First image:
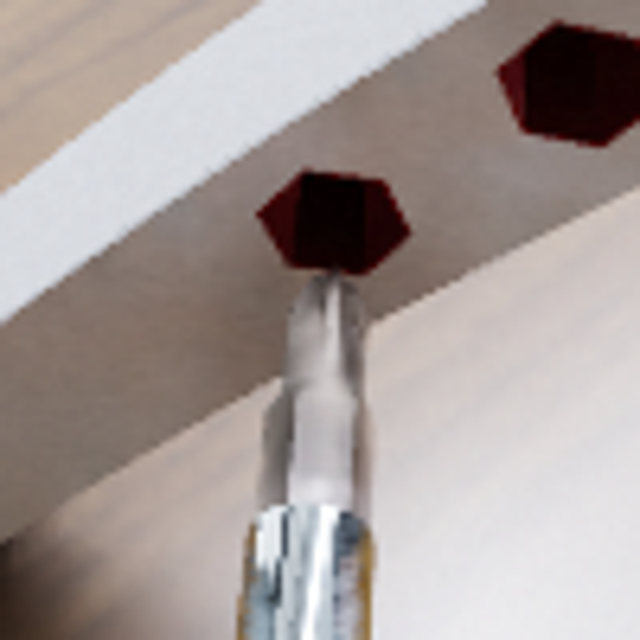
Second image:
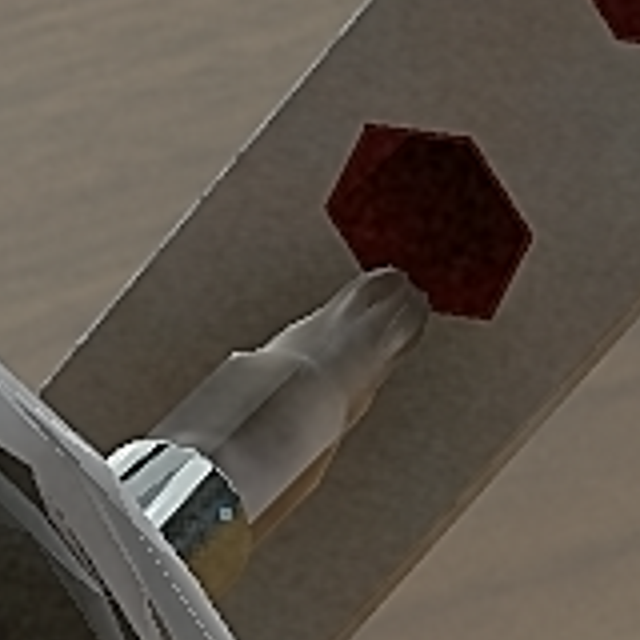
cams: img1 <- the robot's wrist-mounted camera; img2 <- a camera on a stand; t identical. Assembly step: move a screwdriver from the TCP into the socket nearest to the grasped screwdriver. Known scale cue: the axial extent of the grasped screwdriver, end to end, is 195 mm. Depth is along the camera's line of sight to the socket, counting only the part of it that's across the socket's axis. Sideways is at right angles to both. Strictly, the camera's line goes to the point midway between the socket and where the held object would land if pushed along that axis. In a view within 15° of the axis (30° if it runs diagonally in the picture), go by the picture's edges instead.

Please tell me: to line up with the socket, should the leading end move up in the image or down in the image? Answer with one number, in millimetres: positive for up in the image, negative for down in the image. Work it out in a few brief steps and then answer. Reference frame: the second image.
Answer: Leading end at (405, 292), socket at (428, 222)
Gap along the axis ≈ 3.7 mm
Pushed straight in, it lands at (438, 260)
Its miss has a component of 34.5 px down in the image
Scale that way ≈ 20.32 px/mm
Offset = 34.5 / 20.32 = 1.7 mm
So: 1.7
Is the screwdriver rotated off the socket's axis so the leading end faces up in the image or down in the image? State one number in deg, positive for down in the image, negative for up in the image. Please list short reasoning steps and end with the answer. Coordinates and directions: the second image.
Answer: Leading end at (405, 292)
20 mm back along its center line: (217, 474)
If it were straight, that would be at (217, 473)
The difference has a component of 0.8 px down in the image
At about 21.06 px/mm, that's 0.8 / 21.06 = 0.0 mm
Its tail end leans asin(0.0 / 20) = 0° that way
So: 0
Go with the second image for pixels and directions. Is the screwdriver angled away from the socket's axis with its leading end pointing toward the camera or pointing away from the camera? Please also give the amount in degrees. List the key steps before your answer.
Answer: If it were straight, the screwdriver would be seen about 38° from end-on
It's seen about 38° from end-on
Its tail end leans 38 - 38 = 0°
So: 0°
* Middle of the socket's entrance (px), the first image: (334, 224)
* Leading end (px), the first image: (332, 277)
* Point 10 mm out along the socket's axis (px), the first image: (327, 317)
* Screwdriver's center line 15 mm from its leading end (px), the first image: (320, 429)
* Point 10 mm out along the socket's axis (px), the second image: (336, 309)
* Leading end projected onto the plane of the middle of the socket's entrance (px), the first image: (335, 244)
